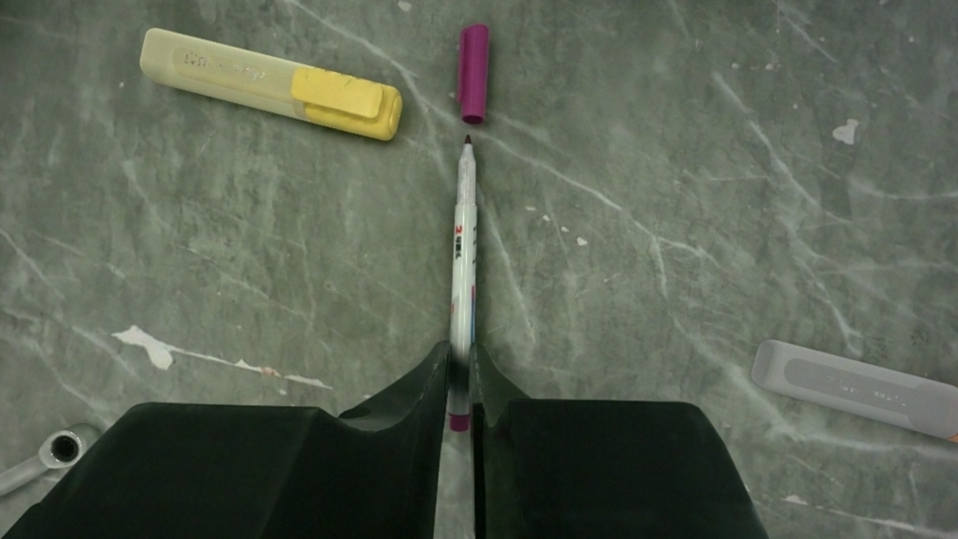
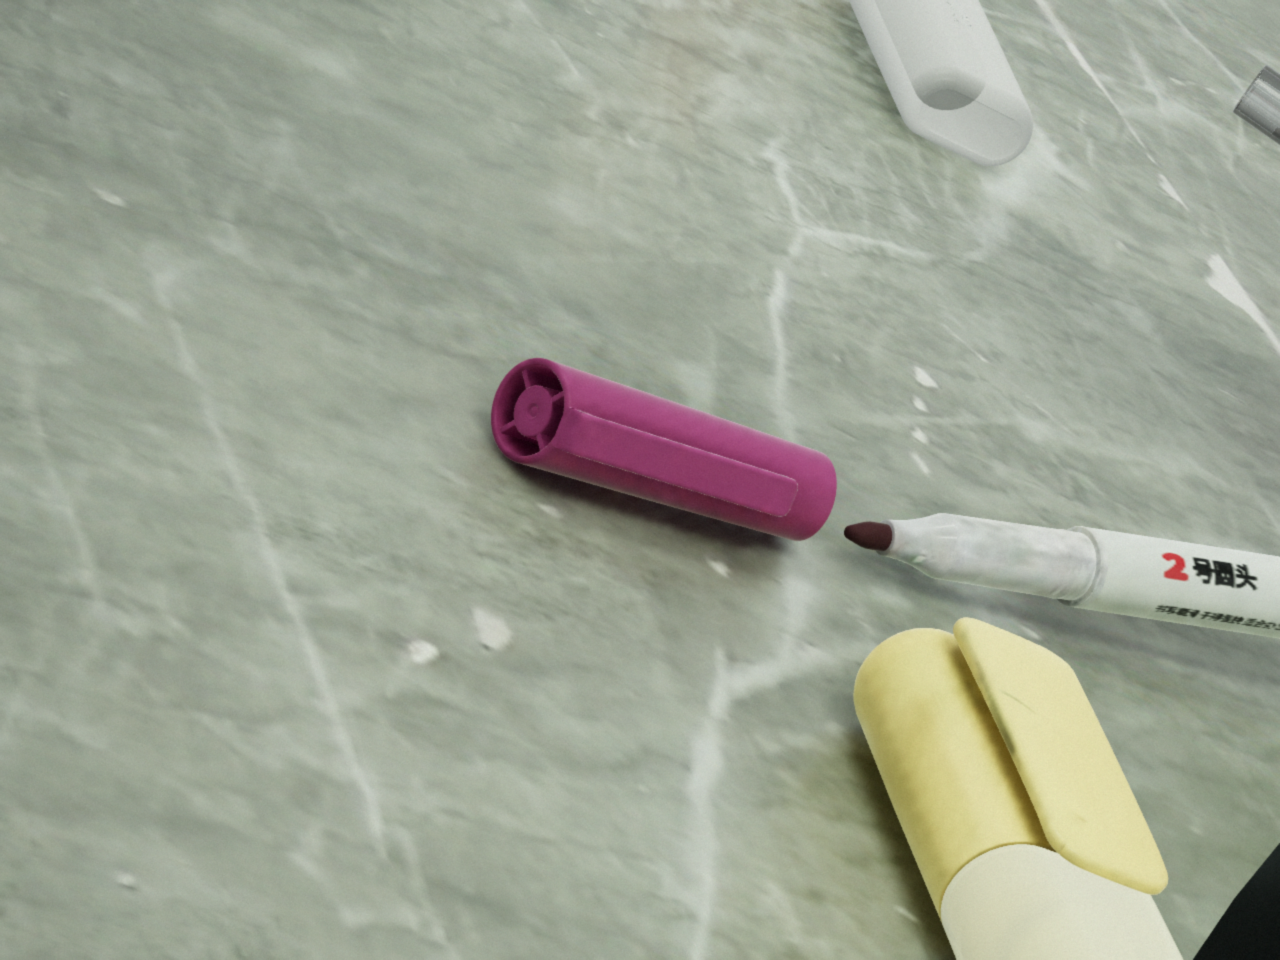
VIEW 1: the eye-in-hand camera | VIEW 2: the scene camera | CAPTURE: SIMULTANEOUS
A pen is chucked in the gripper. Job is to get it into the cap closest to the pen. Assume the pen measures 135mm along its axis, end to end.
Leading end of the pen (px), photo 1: [468, 134]
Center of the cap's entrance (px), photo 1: [472, 119]
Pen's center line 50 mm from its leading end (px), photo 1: [465, 237]
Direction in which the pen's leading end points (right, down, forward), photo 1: [0.02, -1.00, 0.09]
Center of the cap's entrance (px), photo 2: [806, 496]
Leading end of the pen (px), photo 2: [845, 531]
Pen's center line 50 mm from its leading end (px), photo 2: [1164, 580]
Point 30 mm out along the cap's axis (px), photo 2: [992, 553]
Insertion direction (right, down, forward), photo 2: [-0.78, -0.23, -0.58]
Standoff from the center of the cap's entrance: 6 mm
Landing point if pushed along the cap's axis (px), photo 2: [805, 519]
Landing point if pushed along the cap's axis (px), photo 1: [468, 121]
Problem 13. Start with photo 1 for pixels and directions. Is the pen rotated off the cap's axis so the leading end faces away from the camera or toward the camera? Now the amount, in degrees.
Away, 7 deg
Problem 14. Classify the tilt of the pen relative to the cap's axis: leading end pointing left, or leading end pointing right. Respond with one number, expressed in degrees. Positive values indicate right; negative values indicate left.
-1
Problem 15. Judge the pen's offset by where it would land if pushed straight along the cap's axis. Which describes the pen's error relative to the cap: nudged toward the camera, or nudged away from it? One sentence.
It's nudged away from the camera.
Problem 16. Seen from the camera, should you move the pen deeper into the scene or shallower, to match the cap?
Shallower
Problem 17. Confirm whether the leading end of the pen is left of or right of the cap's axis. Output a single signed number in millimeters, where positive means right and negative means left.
-2
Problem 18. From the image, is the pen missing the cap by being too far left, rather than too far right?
Yes
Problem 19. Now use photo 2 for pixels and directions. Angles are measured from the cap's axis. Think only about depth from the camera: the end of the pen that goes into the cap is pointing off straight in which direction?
Away from the camera
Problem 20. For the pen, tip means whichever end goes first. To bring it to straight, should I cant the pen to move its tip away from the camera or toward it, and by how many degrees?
Tip toward the camera, 2°
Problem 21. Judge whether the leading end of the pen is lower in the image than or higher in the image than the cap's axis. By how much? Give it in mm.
Lower, 3 mm
